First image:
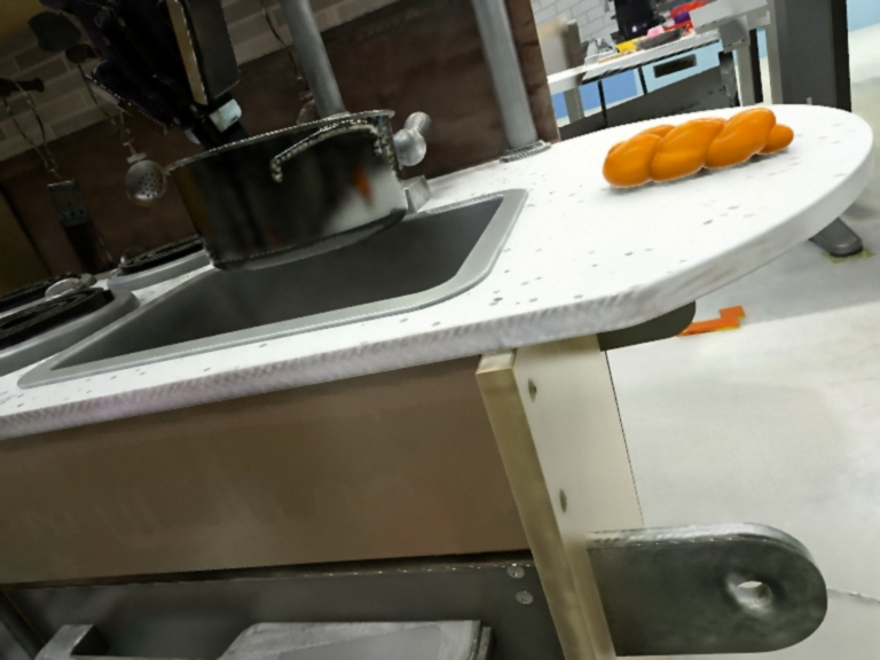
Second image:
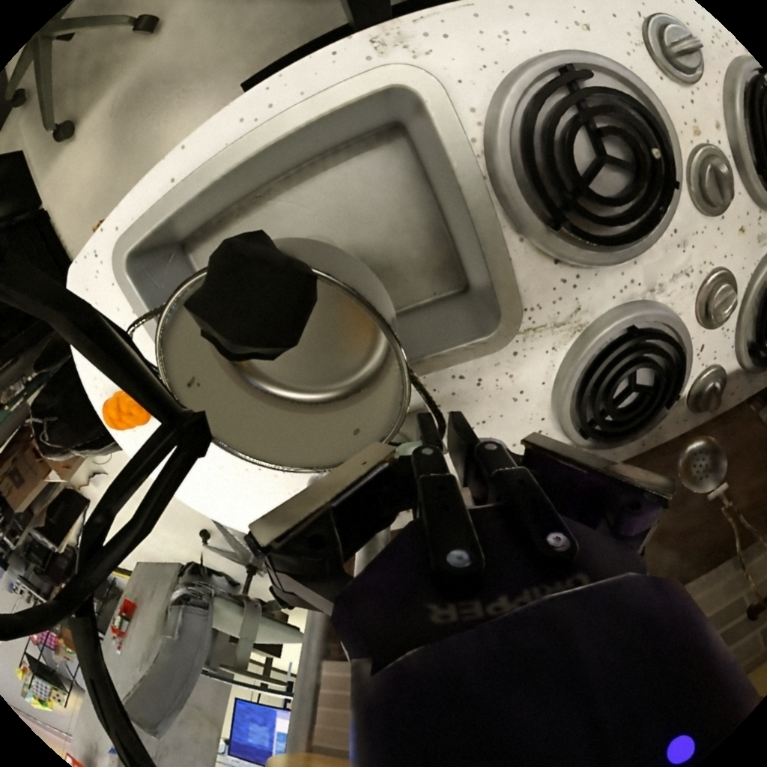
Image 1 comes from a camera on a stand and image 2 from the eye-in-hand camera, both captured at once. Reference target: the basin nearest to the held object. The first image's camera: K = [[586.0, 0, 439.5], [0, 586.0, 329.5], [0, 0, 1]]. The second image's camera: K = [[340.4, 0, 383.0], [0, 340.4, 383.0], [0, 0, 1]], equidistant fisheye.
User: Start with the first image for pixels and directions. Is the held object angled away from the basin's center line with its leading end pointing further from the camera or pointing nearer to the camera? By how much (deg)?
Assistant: Nearer, 3°
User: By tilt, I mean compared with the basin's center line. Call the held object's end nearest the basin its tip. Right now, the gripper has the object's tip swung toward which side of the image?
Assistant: Left
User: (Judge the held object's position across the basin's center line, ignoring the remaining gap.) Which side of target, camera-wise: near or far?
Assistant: Far.
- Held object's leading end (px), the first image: (315, 246)
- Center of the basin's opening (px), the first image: (293, 274)
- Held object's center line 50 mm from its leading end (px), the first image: (288, 161)
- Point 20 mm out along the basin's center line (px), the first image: (279, 240)
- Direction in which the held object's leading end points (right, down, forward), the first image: [0.25, 0.93, 0.29]
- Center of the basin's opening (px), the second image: (288, 282)
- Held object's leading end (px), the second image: (301, 327)
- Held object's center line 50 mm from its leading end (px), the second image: (278, 377)
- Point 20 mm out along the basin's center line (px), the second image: (277, 293)
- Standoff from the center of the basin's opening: 7.1 mm
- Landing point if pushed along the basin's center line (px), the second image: (304, 322)
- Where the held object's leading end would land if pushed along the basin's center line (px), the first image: (319, 257)
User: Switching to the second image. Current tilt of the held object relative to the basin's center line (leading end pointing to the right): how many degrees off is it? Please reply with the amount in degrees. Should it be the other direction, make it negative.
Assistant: -1
